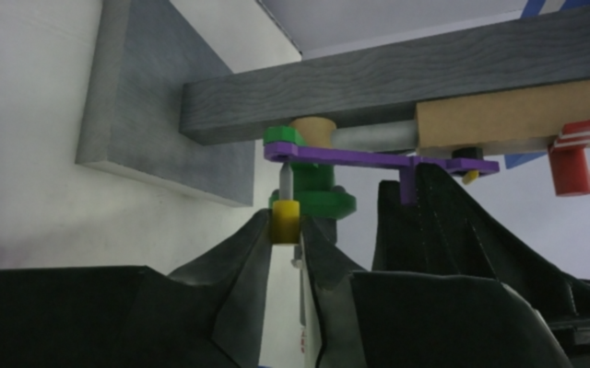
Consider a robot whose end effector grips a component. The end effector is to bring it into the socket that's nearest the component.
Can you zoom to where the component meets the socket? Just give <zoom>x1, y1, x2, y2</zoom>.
<zoom>230, 120, 330, 220</zoom>
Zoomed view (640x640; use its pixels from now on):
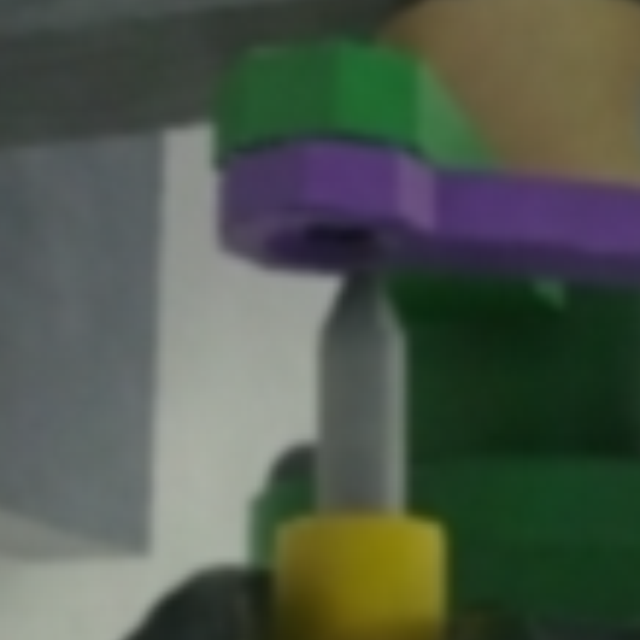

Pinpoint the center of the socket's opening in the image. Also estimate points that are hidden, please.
(329,244)

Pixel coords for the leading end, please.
(362,272)

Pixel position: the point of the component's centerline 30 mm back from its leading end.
(359,631)

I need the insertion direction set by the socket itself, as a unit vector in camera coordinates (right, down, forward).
[0.01, -0.98, 0.21]

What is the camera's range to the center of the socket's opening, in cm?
15.7 cm

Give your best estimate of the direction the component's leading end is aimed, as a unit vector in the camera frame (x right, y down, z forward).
[0.00, -0.96, 0.29]

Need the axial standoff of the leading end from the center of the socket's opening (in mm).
2 mm

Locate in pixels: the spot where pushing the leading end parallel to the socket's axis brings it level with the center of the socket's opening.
(362,247)

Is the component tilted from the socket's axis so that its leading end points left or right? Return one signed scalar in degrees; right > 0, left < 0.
0

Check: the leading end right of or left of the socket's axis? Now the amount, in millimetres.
right, 3 mm

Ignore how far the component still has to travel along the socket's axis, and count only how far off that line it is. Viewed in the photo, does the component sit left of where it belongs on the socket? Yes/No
No

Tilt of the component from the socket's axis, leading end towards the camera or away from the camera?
away

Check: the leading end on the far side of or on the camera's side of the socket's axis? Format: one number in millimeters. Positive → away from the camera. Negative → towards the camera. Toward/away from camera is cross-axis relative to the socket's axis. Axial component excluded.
1

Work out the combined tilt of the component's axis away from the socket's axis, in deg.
5°
